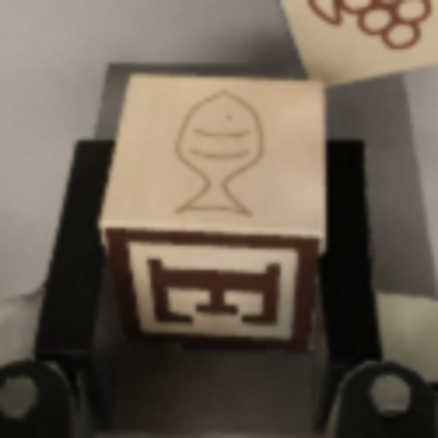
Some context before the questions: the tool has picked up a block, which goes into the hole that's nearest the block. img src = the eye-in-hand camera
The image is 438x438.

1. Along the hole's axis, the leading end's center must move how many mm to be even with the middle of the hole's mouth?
1 mm

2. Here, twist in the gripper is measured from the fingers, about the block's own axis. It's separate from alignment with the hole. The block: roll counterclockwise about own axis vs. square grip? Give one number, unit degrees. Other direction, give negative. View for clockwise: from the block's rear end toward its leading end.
-2

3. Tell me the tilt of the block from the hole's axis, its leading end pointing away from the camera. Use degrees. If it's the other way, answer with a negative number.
+1

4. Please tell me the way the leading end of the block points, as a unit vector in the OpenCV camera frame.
[0.01, 0.70, 0.71]

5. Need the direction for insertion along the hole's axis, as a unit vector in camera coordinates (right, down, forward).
[0.02, 0.72, 0.70]

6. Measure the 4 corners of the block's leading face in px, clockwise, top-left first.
(145, 194), (313, 201), (313, 353), (120, 343)

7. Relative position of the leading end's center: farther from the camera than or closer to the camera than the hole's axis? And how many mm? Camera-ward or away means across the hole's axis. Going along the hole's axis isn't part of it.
0 mm

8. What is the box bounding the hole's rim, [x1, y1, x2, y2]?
[169, 194, 375, 353]

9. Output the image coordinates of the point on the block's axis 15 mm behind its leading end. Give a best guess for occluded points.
(221, 210)

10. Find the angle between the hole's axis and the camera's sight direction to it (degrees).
36

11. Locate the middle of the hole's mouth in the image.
(272, 267)

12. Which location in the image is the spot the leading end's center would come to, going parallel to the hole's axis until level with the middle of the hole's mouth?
(223, 270)

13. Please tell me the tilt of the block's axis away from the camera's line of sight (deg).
35
